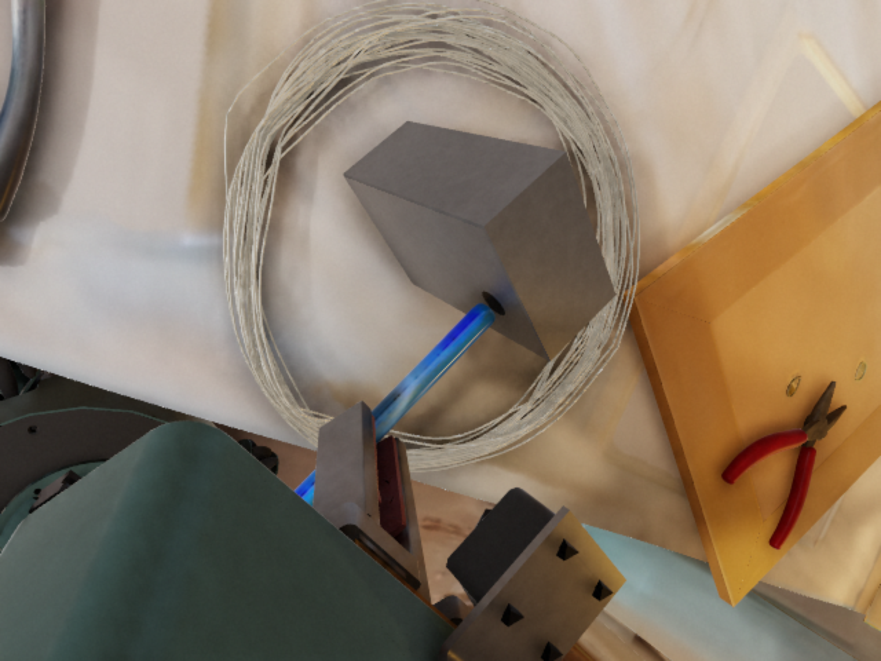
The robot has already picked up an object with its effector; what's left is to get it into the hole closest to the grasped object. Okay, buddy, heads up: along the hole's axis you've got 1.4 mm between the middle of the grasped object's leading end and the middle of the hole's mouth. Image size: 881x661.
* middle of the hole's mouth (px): x=493, y=303
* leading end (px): x=489, y=309
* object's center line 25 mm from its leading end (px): x=440, y=358
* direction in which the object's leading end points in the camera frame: [0.69, -0.69, 0.22]
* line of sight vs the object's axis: 73°
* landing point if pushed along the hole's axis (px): x=491, y=306
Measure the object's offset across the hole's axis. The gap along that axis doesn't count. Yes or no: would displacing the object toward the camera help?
Yes
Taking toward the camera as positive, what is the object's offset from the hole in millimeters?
-4.1 mm
